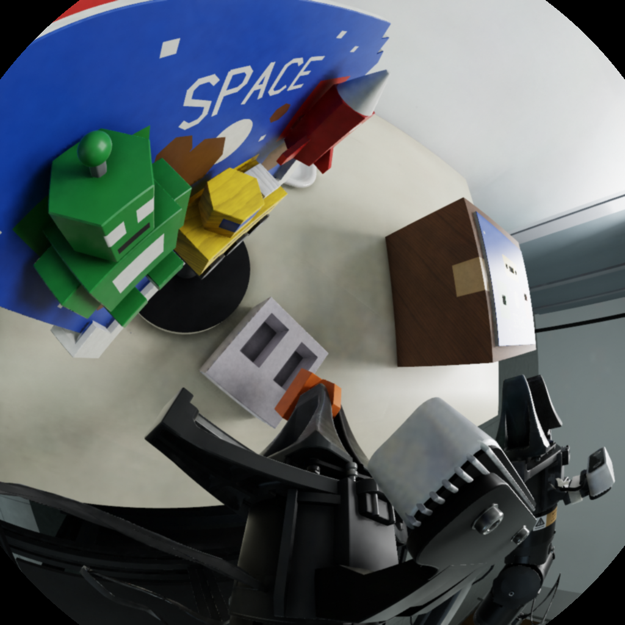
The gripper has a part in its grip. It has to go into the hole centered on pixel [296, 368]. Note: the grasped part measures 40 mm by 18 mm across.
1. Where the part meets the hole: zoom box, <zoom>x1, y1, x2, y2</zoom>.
<zoom>190, 270, 370, 450</zoom>
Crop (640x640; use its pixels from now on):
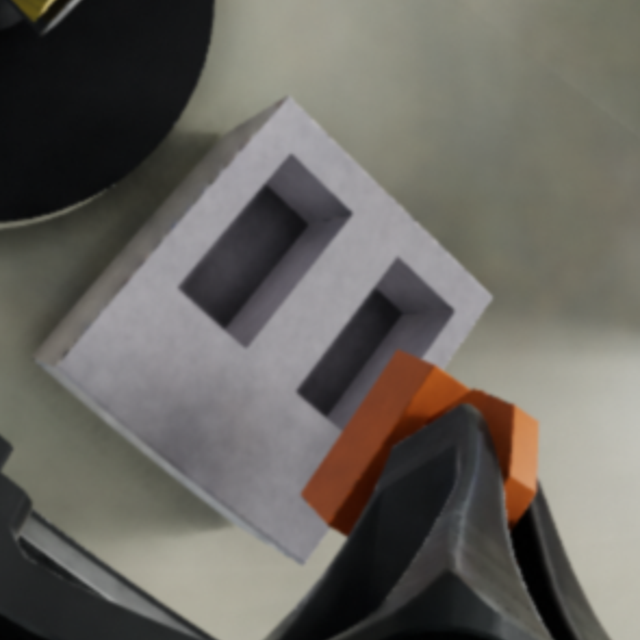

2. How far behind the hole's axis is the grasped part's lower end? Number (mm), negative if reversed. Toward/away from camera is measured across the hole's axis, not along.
-7.5

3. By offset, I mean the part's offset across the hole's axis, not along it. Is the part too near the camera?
Yes

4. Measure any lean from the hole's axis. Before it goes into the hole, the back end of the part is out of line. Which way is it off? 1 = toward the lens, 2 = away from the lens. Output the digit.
1

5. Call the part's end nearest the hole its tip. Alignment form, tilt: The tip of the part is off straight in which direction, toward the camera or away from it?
The tip is off straight by 5° away from the camera.

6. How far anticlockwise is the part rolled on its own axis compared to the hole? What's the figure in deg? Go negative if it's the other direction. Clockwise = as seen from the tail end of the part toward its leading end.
7

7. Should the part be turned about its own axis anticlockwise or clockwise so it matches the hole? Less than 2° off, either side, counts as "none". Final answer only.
clockwise

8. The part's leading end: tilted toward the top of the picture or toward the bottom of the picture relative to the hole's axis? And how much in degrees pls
9° up

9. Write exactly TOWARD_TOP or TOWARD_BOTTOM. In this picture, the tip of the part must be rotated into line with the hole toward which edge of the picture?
TOWARD_BOTTOM

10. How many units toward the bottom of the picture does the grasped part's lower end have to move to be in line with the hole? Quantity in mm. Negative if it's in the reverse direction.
-21.8

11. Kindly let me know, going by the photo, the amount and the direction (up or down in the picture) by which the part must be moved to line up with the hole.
Up, 21.8 mm

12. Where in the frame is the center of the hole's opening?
[378, 350]

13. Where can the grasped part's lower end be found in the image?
[379, 441]

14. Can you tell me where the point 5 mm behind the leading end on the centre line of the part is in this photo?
[386, 446]

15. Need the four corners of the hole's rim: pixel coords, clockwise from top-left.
[397, 255], [455, 311], [359, 445], [295, 391]

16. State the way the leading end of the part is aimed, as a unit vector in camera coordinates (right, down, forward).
[-0.40, 0.03, 0.92]

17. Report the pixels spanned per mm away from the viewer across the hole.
3.6

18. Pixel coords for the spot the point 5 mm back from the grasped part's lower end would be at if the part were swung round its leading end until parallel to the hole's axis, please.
[389, 443]
